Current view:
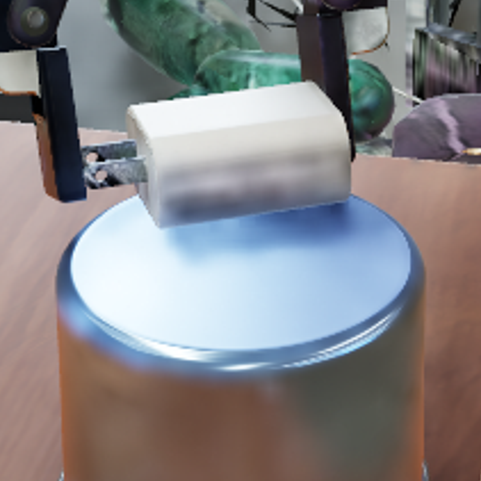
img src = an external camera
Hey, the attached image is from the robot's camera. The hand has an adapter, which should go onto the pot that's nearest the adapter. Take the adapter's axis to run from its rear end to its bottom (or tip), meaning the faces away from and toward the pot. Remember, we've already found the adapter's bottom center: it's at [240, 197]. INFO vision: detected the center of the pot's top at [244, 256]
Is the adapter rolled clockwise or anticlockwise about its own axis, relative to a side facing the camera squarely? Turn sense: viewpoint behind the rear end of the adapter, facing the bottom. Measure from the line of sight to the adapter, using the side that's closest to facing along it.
anticlockwise
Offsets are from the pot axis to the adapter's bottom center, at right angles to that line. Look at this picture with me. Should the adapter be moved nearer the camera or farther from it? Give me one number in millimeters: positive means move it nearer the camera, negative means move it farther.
+19.4 mm
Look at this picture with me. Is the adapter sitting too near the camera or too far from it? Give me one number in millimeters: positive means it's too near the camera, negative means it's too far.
-19.4 mm
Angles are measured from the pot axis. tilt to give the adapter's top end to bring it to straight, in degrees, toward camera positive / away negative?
+7°
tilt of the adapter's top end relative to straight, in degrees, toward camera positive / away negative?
-7°
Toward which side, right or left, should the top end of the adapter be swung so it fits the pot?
right
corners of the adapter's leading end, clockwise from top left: [134, 189], [316, 163], [350, 205], [159, 234]
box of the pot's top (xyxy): [65, 172, 419, 352]
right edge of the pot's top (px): [423, 253]
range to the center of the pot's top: 56.4 cm
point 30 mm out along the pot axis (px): [243, 145]
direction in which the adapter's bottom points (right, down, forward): [0.04, 0.92, 0.38]
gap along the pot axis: 5.5 mm
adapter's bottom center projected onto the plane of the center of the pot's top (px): [241, 217]
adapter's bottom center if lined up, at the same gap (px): [244, 236]
